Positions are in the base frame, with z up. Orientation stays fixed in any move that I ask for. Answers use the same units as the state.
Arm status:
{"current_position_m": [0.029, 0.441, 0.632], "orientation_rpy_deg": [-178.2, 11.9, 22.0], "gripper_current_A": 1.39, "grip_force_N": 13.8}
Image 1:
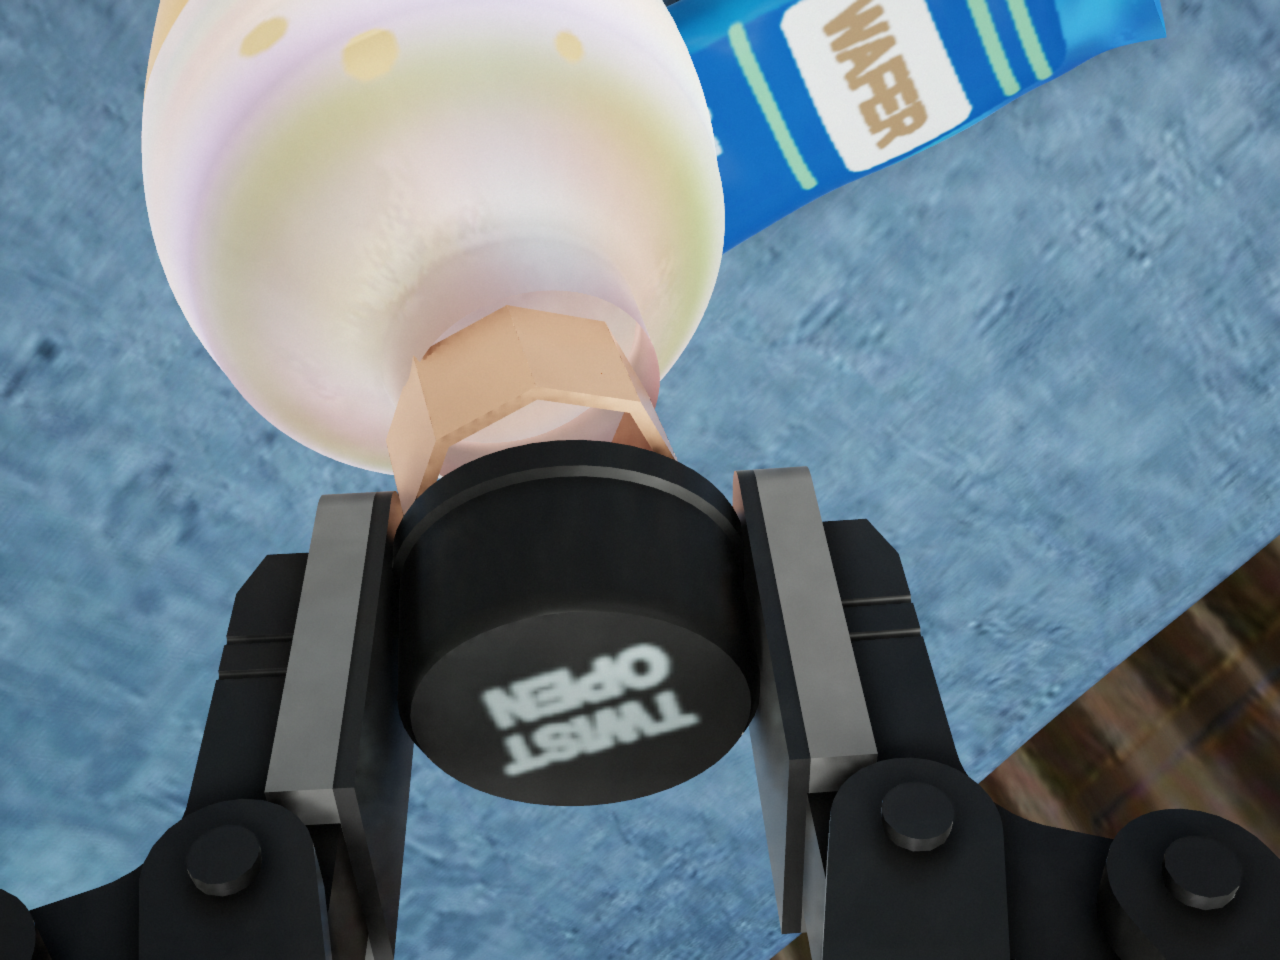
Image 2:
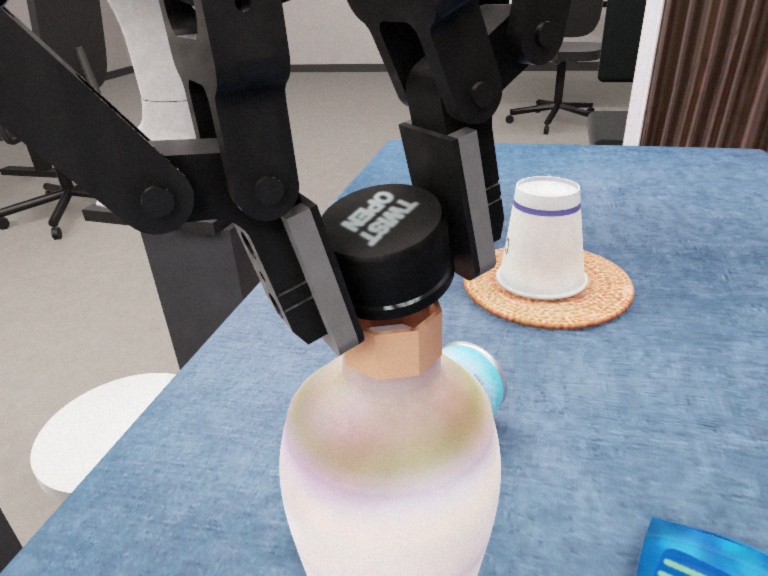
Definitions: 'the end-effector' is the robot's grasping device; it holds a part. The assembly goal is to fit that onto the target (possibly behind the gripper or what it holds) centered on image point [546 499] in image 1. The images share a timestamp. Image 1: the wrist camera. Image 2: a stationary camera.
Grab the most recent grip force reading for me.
13.8 N
